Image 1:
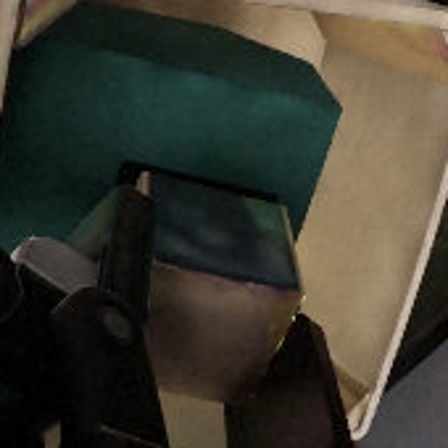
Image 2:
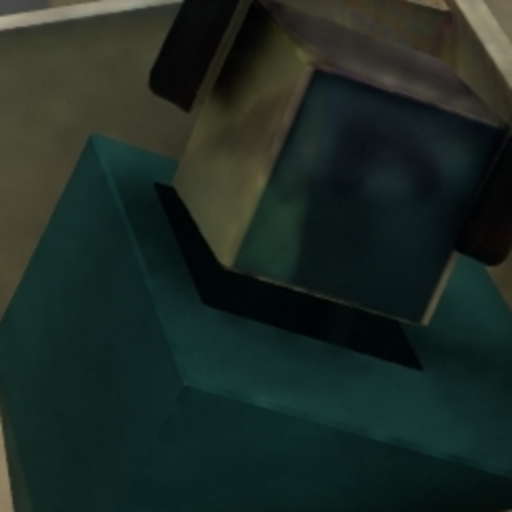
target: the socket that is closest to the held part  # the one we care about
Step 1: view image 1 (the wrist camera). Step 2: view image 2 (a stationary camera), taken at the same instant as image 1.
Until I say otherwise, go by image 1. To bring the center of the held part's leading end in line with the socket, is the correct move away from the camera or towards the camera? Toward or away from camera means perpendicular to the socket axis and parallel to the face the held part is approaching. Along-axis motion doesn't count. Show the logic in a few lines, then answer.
Image 1: leading end at (192, 246), socket at (180, 246)
Image 2: leading end at (295, 255), socket at (286, 274)
Let g be the gap along the axis, d the offset away from image 1's camera, and s the offset to the right in image 1
s ≈ 2.3 mm
In image 1 it looks 0.1 mm out along the axis: 0.48 g + 0.88 d - 0.01 s = 0.1
In image 2 it looks 2.7 mm out along the axis: 0.93 g + 0.27 d - 0.26 s = 2.7
Solving: g = 4.2 mm, d = -2.1 mm
Final answer: away
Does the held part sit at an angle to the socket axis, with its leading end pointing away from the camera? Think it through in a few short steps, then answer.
Leading end at (192, 246)
20 mm back along its center line: (194, 312)
If it were straight, that would be at (195, 300)
The difference has a component of 12.0 px away from the camera
At about 4.67 px/mm, that's 12.0 / 4.67 = 2.6 mm
Its back end leans asin(2.6 / 20) = 7° that way, so its leading end points towards the camera
Final answer: no
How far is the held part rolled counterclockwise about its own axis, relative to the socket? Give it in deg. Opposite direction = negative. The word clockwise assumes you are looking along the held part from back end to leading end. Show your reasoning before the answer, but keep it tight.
Across its leading end, its midline runs from (121, 228) to (260, 262)
Matched to the socket, that would run from (120, 231) to (261, 260)
So it's rolled about 2° clockwise
Final answer: -2
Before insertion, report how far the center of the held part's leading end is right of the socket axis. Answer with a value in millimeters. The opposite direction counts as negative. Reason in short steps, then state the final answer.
Leading end at (192, 246), socket at (180, 246)
Gap along the axis ≈ 4.2 mm
Pushed straight in, it lands at (191, 236)
Its miss has a component of 11.1 px right
Scale that way ≈ 4.94 px/mm
Offset = 11.1 / 4.94 = 2.2 mm
Final answer: 2.2
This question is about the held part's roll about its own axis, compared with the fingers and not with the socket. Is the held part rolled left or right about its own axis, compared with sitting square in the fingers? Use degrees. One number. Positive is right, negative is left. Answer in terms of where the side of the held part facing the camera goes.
-25
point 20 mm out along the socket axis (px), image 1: (182, 298)
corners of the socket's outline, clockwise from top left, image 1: (122, 158), (279, 194), (233, 324), (86, 292)
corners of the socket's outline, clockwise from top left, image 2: (152, 180), (359, 248), (425, 372), (202, 305)
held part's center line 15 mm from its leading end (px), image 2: (340, 150)
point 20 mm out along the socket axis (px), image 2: (355, 145)
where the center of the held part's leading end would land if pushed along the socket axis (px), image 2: (281, 282)
